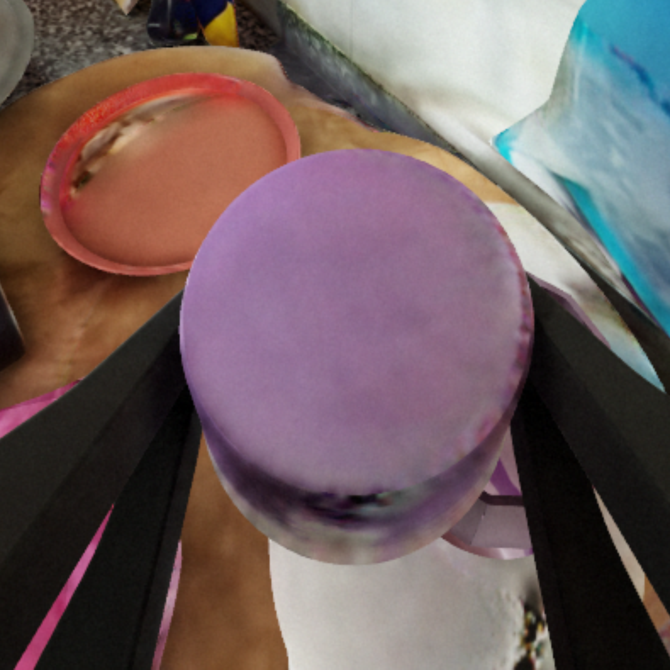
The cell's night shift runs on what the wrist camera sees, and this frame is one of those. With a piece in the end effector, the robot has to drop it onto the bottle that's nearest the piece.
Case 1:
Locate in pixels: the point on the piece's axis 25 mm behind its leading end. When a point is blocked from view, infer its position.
(358, 295)
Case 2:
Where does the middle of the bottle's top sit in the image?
(505, 369)
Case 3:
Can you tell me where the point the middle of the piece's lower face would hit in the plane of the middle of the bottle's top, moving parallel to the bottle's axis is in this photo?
(355, 406)
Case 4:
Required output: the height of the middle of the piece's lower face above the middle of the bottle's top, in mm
15.3 mm
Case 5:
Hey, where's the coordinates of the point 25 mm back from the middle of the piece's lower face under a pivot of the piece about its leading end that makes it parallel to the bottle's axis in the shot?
(359, 286)
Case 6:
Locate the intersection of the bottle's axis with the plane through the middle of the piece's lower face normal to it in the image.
(520, 329)
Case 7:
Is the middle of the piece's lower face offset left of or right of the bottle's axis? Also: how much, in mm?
left, 24.6 mm
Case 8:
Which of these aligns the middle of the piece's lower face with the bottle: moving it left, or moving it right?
right
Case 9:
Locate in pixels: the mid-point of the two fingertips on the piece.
(356, 304)
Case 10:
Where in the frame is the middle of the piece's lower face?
(356, 367)
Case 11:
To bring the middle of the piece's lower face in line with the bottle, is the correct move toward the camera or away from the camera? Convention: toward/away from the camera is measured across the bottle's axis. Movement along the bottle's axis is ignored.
away
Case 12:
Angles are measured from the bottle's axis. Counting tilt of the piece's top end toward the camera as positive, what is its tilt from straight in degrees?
2.8°
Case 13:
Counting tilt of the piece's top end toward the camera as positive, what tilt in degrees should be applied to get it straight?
-2.8°
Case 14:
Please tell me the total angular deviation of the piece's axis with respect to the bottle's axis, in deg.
2.9 degrees
